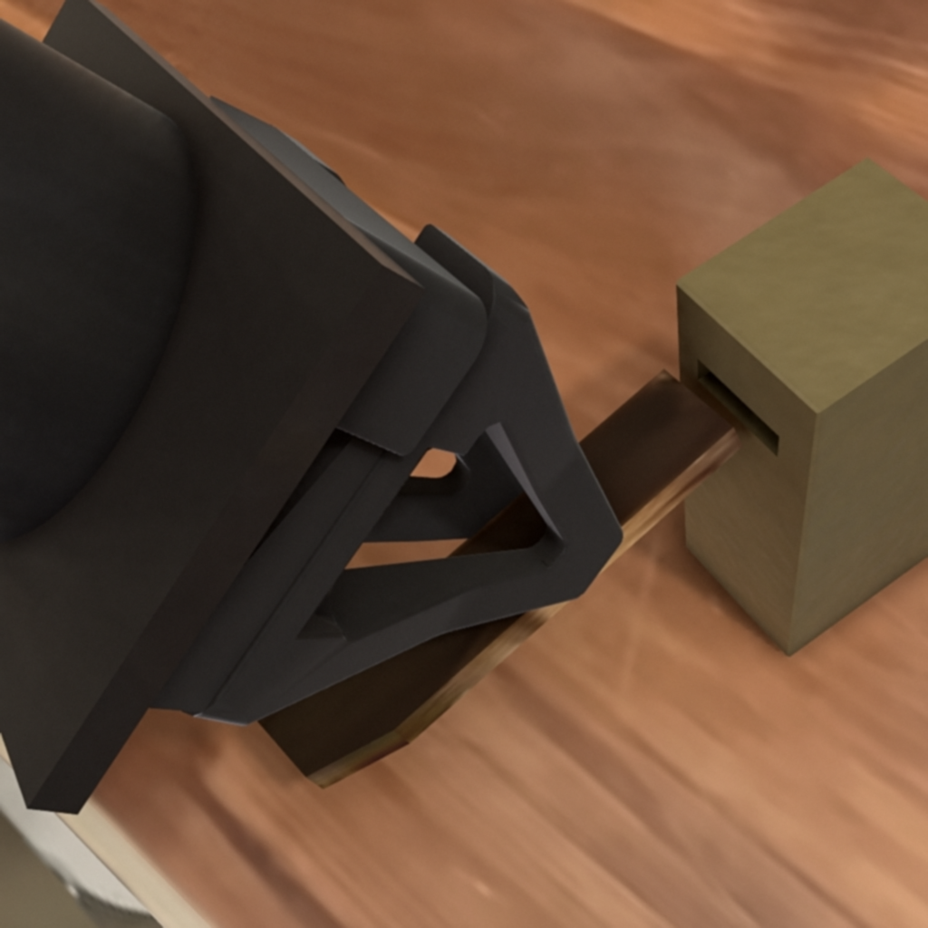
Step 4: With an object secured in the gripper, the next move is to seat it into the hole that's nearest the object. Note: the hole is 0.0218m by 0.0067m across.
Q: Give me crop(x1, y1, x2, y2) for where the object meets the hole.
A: crop(610, 210, 920, 520)
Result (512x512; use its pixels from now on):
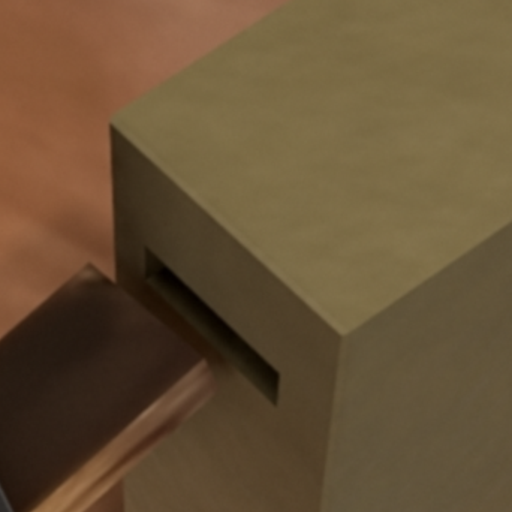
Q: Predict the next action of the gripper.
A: Swing the object's tail end 7.1 degrees toward the top of the picture and 8.3 degrees nearer to the camera, pivoting on its leading end. Twist it 12.3 degrees clockwise, as seen from its tail end. Move the object 3.5 mm toward the bottom of the picture and 6.0 mm nearer to the camera. Then slide it straight in.
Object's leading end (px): (155, 322)
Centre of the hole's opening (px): (209, 325)
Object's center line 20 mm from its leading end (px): (18, 441)
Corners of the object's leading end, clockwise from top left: (89, 261), (208, 354), (223, 386), (105, 293)
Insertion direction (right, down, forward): [0.82, -0.54, 0.18]
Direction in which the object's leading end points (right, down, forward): [0.76, -0.65, 0.04]
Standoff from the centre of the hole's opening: 2.7 mm
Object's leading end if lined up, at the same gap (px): (190, 338)
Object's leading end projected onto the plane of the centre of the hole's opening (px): (174, 309)
